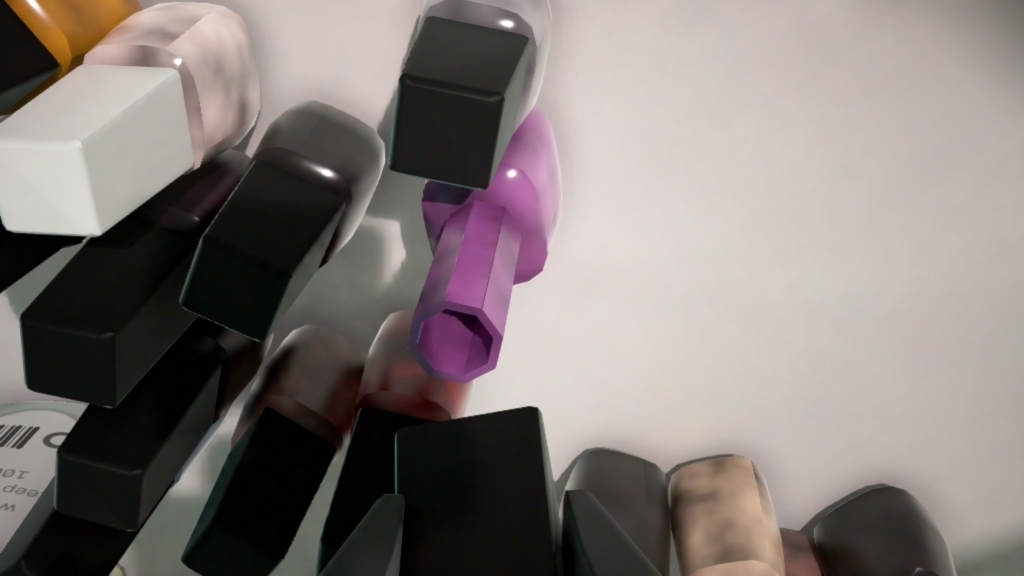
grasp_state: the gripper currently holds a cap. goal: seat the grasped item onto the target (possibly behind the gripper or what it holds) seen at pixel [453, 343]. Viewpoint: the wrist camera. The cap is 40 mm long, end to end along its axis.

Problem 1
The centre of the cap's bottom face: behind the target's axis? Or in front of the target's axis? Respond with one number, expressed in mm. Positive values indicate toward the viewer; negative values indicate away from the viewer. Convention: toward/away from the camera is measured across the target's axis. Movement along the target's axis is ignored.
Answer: -5
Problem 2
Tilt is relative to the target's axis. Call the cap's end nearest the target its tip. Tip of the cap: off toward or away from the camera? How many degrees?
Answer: Away, 4°
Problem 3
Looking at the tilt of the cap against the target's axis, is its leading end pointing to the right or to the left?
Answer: Left
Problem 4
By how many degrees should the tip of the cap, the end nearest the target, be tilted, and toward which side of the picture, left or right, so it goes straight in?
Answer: 9° to the right
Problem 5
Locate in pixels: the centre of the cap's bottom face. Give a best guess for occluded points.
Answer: (479, 475)
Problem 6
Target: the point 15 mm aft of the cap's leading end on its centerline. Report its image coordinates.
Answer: (484, 554)
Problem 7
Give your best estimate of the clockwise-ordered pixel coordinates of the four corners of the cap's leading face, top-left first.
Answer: (392, 429), (540, 403), (560, 517), (422, 541)
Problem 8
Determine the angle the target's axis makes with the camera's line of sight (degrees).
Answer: 34 deg
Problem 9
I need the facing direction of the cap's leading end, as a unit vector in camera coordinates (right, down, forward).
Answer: [-0.07, -0.46, 0.89]
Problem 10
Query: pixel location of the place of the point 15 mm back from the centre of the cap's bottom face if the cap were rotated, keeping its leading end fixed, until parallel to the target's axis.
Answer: (464, 556)
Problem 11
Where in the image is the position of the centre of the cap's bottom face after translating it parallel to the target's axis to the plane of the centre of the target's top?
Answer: (496, 380)
